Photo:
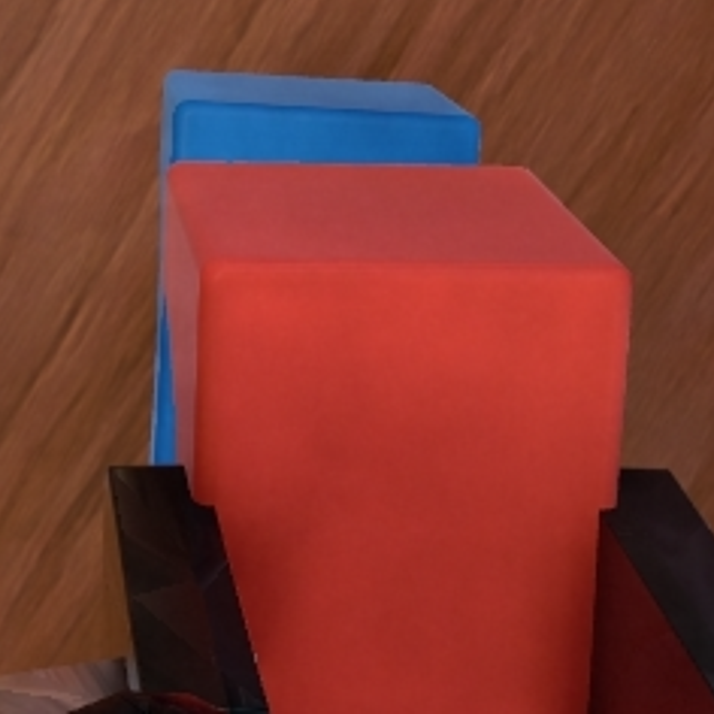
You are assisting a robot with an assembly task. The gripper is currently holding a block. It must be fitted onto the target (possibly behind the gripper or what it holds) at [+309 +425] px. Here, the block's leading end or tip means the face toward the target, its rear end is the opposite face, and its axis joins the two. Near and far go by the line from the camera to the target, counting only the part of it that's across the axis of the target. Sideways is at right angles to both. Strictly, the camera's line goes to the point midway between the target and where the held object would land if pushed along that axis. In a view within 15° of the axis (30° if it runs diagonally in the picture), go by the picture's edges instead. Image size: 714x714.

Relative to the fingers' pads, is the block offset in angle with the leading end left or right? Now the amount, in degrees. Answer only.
0 deg
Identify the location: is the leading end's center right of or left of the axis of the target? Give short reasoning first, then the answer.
Leading end at [331, 512], target at [309, 425]
Gap along the axis ≈ 26.4 mm
Pushed straight on, it lands at [301, 429]
Its miss has a component of 8.7 px left
Scale that way ≈ 10.64 px/mm
Offset = 8.7 / 10.64 = 0.8 mm
Answer: left
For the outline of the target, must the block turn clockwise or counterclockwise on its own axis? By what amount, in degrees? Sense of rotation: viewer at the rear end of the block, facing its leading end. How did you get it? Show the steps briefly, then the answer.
Across its leading end, its midline runs from [153, 510] to [509, 515]
Matched to the target, that would run from [153, 505] to [508, 519]
So it's rolled about 2° counterclockwise
Answer: clockwise, 2 deg
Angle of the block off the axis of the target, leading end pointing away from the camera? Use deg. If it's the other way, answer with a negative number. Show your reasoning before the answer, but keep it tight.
Leading end at [331, 512]
20 mm back along its center line: [373, 619]
If it were straight, that would be at [360, 594]
The difference has a component of 28.8 px away from the camera
At about 13.2 px/mm, that's 28.8 / 13.2 = 2.2 mm
Its rear end leans asin(2.2 / 20) = 6° that way, so its leading end points toward the camera
Answer: -6
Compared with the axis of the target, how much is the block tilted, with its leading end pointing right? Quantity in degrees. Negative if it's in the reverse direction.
-1
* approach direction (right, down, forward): [0.06, -0.10, 0.99]
